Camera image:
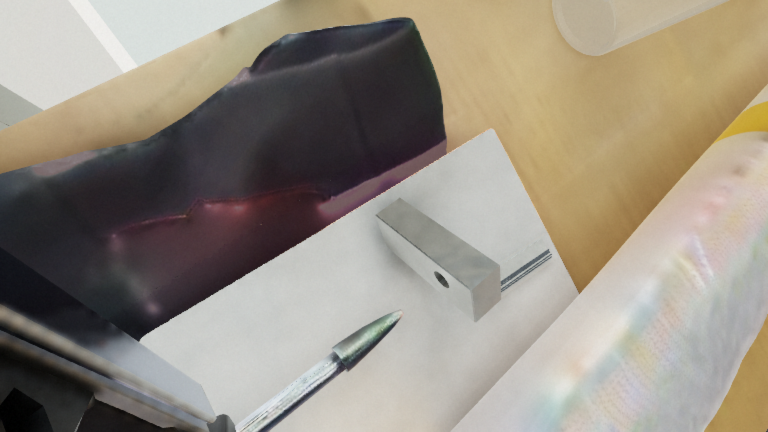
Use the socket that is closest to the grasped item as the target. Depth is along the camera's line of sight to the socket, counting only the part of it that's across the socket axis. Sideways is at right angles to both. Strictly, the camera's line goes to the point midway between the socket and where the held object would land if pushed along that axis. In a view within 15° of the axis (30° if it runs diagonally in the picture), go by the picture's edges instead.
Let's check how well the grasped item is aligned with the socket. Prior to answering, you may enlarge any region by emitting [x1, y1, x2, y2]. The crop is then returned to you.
[330, 230, 490, 390]
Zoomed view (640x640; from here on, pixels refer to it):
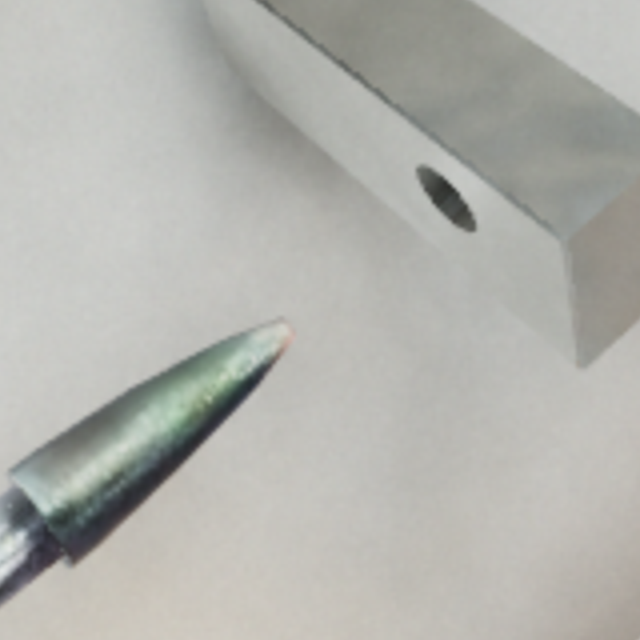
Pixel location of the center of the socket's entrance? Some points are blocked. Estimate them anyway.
(446, 198)
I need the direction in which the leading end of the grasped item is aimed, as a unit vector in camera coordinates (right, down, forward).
[0.77, -0.48, 0.42]
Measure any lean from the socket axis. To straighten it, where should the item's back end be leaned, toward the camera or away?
It should be leaned away from the camera.
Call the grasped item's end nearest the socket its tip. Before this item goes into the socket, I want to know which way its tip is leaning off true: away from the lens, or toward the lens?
Away from the lens
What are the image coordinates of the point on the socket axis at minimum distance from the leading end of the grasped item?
(295, 324)
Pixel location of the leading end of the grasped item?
(288, 326)
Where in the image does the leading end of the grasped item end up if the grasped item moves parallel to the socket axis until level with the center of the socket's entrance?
(435, 203)
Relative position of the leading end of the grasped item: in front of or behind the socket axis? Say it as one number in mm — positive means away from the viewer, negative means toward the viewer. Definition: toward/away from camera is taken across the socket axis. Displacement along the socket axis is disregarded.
4
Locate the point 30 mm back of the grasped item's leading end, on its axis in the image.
(32, 530)
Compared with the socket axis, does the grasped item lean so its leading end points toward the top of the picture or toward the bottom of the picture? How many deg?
down, 1°
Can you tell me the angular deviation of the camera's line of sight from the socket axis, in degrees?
71°
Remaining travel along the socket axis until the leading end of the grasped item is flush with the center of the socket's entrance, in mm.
19 mm
